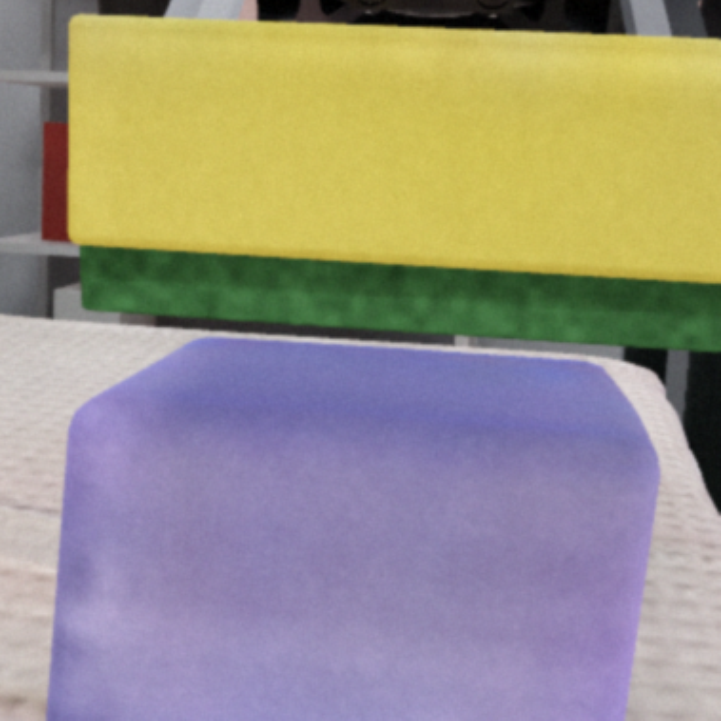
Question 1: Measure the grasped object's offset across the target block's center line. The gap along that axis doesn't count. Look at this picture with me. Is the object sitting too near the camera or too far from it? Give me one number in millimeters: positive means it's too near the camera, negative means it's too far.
+5.2 mm
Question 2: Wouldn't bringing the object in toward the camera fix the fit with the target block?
No
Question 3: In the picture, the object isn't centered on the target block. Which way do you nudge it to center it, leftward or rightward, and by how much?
Leftward, 3.2 mm
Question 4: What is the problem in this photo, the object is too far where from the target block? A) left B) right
B
